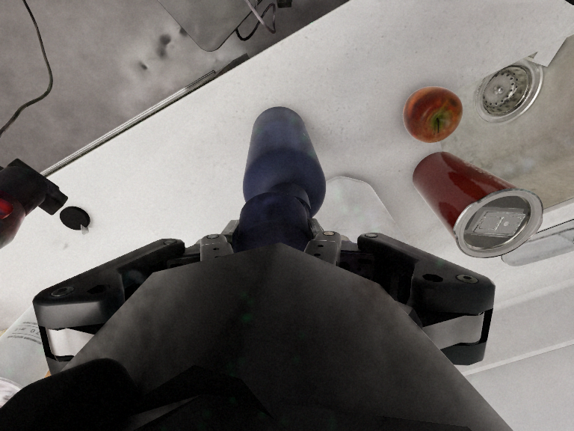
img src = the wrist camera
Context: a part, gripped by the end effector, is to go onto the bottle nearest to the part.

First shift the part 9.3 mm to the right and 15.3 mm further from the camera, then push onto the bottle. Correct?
Not yet. Tilt the part's rear end 8° nearer to the camera, pivoting on its leading end. Then make that move, and push it straight on.
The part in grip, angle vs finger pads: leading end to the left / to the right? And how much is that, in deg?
0°
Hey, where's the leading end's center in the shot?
[273, 218]
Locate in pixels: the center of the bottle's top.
[287, 217]
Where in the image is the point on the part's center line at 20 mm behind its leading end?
[273, 240]
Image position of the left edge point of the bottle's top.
[262, 219]
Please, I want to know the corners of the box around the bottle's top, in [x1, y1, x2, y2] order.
[262, 195, 312, 237]
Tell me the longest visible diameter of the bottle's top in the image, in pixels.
50 px
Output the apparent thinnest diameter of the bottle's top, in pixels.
42 px
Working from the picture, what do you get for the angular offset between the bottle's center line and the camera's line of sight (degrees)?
32°
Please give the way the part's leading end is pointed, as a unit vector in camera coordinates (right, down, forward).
[-0.03, -0.64, 0.77]
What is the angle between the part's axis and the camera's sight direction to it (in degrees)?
40°
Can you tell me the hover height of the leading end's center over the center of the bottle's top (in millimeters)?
24.7 mm
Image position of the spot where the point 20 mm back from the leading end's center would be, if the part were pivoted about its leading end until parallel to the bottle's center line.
[274, 237]
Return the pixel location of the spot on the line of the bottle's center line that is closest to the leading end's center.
[289, 237]
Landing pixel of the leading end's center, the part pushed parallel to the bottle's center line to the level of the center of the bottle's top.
[273, 199]
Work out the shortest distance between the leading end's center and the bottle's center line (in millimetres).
17.9 mm
